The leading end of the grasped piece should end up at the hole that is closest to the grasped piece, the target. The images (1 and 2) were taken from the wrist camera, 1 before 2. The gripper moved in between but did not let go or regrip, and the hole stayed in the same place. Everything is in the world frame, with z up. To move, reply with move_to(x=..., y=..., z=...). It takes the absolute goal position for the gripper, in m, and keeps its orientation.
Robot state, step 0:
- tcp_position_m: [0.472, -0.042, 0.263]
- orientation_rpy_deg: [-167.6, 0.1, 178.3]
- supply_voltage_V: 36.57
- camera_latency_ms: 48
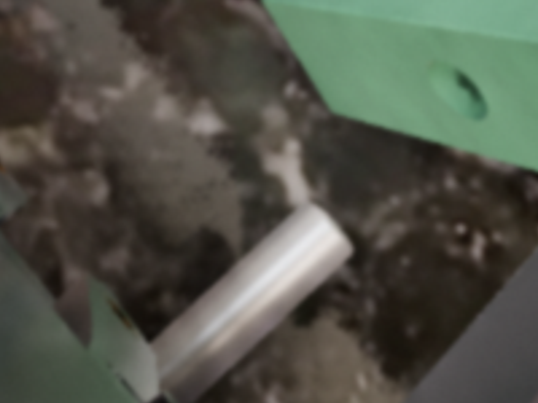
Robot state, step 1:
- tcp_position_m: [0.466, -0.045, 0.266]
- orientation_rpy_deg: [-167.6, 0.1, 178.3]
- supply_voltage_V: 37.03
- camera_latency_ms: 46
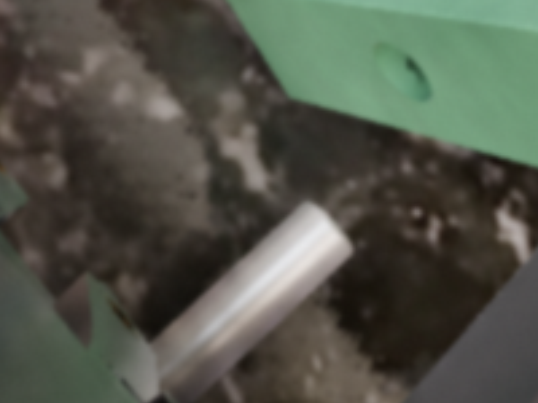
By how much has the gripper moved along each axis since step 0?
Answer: [-0.006, -0.003, 0.003]
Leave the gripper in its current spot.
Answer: move_to(x=0.466, y=-0.045, z=0.266)
